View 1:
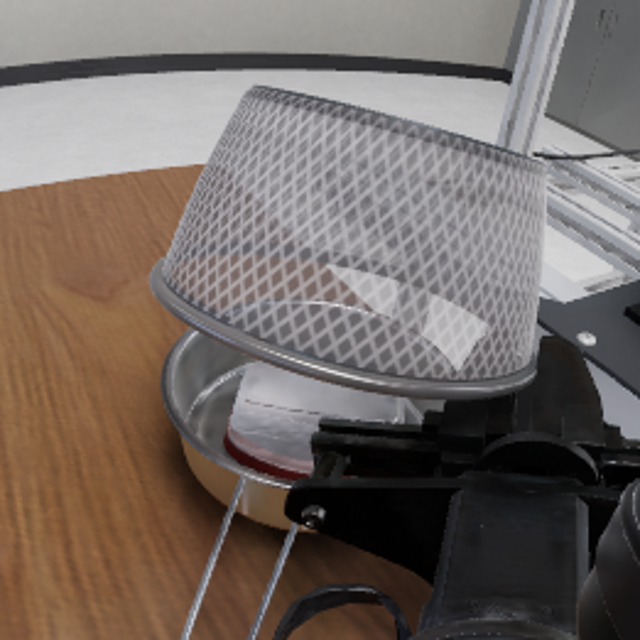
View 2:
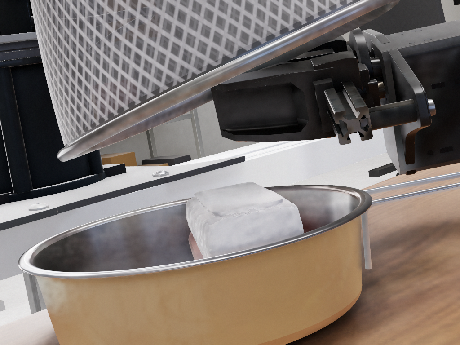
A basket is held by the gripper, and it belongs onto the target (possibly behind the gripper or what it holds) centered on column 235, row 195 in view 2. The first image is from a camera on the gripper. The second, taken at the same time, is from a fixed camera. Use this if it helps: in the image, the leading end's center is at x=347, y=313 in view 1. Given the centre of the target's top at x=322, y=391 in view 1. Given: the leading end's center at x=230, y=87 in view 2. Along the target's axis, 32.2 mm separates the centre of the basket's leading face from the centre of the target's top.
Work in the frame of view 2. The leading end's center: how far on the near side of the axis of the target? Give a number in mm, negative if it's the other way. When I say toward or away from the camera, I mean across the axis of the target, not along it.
-5

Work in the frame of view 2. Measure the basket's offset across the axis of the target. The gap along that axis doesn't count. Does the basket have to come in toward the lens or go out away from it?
in

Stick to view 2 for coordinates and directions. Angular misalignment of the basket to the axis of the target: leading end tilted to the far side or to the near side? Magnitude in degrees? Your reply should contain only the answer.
3° to the near side

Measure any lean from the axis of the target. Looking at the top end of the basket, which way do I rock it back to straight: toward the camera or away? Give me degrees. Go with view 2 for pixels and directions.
Toward the camera, 3°
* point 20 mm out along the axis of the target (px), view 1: x=330, y=338
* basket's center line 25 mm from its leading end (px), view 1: x=370, y=228
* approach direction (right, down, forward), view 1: [-0.22, 0.78, 0.58]
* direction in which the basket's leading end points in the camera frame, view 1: [-0.28, 0.90, 0.34]
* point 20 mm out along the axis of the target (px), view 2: x=224, y=130
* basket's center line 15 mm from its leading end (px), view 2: x=208, y=42
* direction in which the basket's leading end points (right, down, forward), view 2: [0.43, 0.90, 0.07]
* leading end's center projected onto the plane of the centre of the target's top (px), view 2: x=247, y=190
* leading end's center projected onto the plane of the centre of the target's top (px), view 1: x=333, y=401

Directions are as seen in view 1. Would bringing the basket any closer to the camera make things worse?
Yes
